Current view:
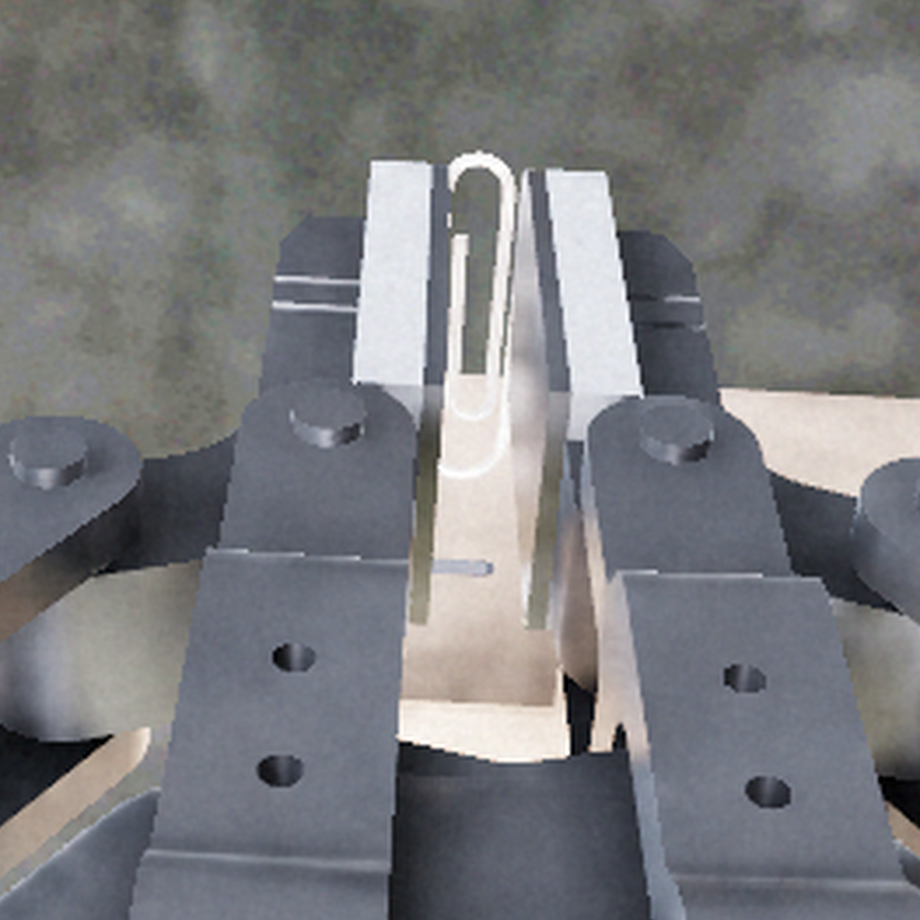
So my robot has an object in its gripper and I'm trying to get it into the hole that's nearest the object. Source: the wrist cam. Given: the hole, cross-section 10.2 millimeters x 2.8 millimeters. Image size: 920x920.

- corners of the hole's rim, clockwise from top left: (375, 556), (486, 561), (487, 575), (375, 569)
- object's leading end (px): (458, 478)
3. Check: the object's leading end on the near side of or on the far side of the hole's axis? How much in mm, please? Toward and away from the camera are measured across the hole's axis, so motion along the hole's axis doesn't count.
0 mm
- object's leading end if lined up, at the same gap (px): (437, 477)
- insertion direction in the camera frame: [-0.06, 0.91, 0.41]
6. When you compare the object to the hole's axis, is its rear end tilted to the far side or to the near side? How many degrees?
12 degrees to the far side
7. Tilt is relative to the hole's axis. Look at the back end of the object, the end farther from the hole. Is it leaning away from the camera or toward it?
Away
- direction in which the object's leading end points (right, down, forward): [-0.08, 0.97, 0.22]
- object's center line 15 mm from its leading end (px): (473, 314)
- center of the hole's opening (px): (431, 565)
